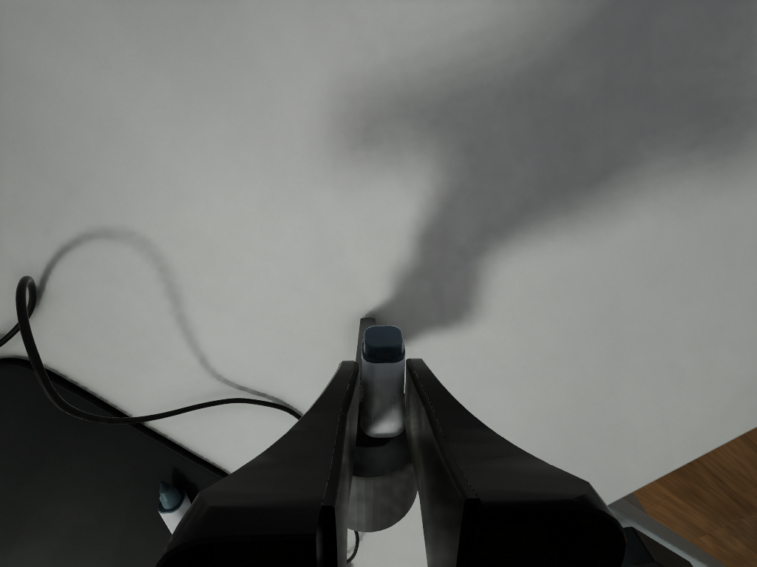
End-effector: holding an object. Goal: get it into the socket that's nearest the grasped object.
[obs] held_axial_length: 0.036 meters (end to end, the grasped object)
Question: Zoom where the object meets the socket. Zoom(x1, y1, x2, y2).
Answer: zoom(300, 310, 460, 470)
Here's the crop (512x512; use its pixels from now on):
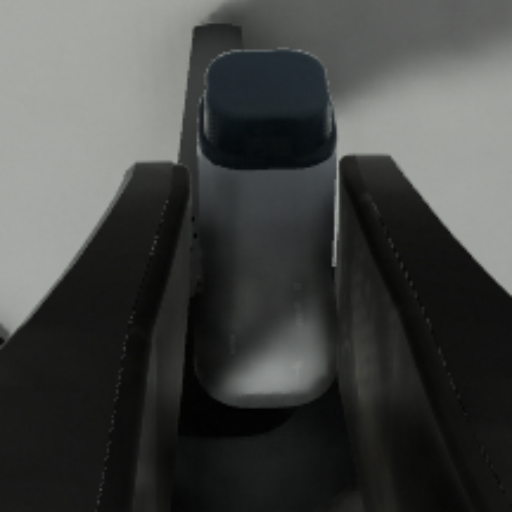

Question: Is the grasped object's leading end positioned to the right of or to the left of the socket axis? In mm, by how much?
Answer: 5.0 mm right

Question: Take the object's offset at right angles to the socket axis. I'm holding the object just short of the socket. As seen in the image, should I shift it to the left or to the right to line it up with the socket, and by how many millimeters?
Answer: To the left, 5.0 mm

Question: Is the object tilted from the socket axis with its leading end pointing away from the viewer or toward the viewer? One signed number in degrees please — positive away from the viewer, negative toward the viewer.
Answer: -2

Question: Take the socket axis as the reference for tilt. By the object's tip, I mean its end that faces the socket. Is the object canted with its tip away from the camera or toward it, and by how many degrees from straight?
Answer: Tip toward the camera, 2°
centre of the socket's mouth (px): [219, 361]
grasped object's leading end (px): [265, 347]
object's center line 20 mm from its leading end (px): [266, 209]
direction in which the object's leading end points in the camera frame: [0.00, 0.89, 0.45]
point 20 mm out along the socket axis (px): [220, 230]
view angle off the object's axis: 41°
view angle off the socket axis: 39°
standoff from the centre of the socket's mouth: 2.3 mm
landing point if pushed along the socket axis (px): [264, 361]
